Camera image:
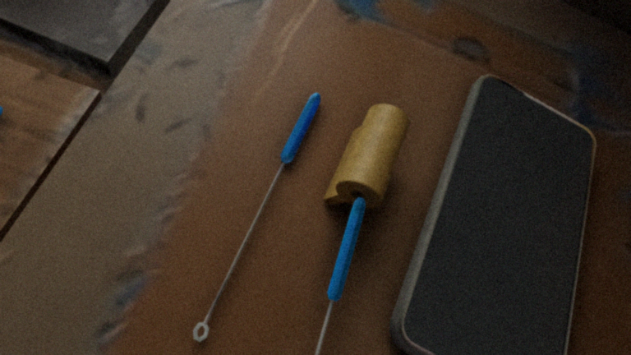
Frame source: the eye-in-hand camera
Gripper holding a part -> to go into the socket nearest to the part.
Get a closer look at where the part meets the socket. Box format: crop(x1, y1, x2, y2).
crop(290, 170, 390, 270)
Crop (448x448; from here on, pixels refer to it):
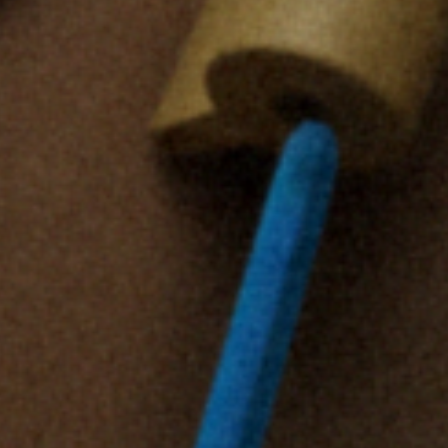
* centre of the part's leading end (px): (319, 127)
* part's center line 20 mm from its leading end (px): (264, 317)
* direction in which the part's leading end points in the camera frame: [0.29, -0.86, 0.41]
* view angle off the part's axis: 66°
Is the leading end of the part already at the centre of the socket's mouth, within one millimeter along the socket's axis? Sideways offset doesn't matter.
yes
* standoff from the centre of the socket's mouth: 0.7 mm
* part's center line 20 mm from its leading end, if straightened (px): (249, 305)
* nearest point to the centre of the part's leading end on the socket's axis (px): (301, 118)
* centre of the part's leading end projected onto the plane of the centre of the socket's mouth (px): (321, 121)
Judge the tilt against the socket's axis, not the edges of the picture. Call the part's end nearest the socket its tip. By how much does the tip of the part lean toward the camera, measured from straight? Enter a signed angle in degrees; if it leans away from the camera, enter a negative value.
5°
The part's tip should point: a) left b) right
b
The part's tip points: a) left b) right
a
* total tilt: 7°
